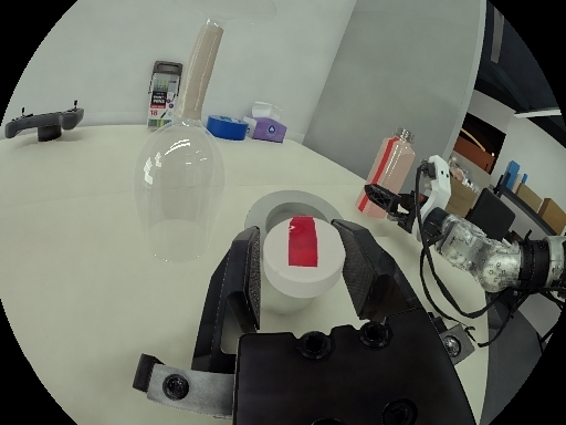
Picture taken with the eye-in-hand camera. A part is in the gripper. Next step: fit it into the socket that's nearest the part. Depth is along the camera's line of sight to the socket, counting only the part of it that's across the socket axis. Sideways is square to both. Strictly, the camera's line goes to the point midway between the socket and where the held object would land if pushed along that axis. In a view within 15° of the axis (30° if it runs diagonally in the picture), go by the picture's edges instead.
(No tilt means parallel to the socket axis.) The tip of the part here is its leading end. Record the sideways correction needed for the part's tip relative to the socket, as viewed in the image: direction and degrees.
Left, 11°
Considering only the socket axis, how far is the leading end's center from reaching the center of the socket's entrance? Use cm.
0.66 cm
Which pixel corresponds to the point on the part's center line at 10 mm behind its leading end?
[304, 250]
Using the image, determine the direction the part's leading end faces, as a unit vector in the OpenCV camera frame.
[0.03, 0.74, 0.68]
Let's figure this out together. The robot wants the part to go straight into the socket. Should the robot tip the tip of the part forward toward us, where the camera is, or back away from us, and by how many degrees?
Back away from us, 2 degrees.
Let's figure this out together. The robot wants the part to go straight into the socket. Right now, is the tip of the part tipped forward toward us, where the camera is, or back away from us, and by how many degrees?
Forward toward us, 2 degrees.
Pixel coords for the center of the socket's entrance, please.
[299, 226]
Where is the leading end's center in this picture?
[303, 262]
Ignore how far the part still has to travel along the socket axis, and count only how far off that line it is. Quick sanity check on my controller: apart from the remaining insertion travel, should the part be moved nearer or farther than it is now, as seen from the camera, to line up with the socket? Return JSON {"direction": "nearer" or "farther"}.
{"direction": "farther"}
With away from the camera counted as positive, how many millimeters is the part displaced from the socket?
-26.3 mm
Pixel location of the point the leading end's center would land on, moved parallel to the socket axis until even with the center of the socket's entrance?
[300, 267]
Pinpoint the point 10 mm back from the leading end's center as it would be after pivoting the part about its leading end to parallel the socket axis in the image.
[308, 252]
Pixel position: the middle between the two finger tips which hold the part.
[300, 225]
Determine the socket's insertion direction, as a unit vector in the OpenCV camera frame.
[-0.14, 0.65, 0.74]
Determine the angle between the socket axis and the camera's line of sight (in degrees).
39°
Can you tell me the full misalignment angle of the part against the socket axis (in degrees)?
11°
